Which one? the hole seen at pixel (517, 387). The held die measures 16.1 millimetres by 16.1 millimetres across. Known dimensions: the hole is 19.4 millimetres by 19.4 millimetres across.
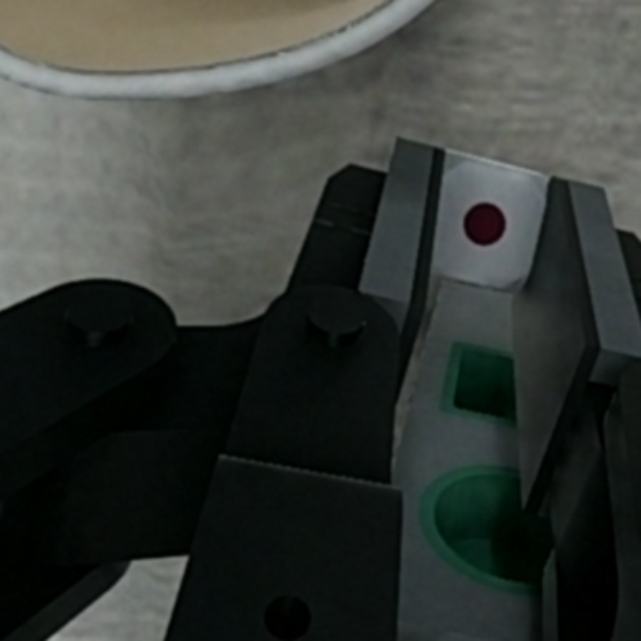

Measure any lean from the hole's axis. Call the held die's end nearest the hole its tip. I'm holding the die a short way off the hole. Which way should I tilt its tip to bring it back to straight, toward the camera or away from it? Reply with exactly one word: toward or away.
away
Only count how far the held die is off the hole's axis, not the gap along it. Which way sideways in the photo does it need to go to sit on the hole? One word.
right
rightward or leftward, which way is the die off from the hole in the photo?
leftward
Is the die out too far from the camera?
No
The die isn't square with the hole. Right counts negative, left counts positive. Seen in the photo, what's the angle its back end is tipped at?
-2.7°
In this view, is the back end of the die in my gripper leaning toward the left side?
No
